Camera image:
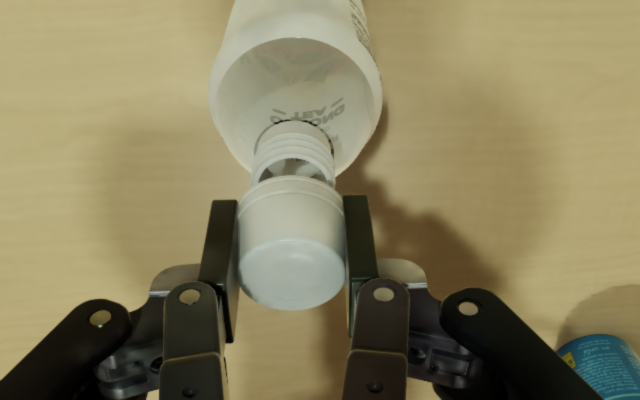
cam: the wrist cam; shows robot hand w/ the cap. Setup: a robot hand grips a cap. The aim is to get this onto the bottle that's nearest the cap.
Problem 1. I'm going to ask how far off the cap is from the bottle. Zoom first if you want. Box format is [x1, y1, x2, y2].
[220, 110, 410, 300]
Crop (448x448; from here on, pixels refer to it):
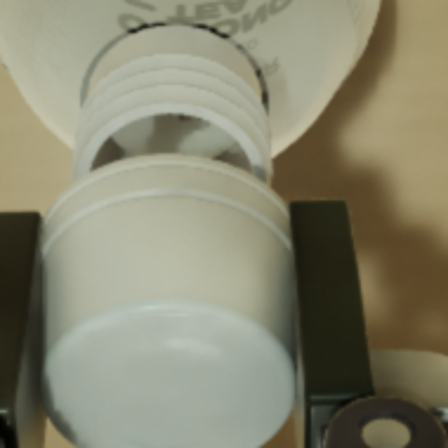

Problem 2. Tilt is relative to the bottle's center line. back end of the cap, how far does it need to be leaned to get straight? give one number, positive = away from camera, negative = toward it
-8°

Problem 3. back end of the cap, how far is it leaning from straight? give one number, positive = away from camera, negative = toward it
+8°

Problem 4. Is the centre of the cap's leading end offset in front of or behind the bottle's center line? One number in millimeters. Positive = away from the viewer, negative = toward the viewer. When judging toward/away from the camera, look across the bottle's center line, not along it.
0

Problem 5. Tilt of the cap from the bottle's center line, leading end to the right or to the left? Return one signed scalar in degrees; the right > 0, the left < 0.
-1
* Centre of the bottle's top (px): [171, 184]
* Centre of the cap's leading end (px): [169, 252]
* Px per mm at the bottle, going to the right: 7.6
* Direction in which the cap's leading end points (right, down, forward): [-0.03, -0.68, 0.74]
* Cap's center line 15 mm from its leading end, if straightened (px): [166, 328]
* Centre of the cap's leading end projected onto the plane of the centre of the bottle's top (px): [171, 185]
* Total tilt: 8°
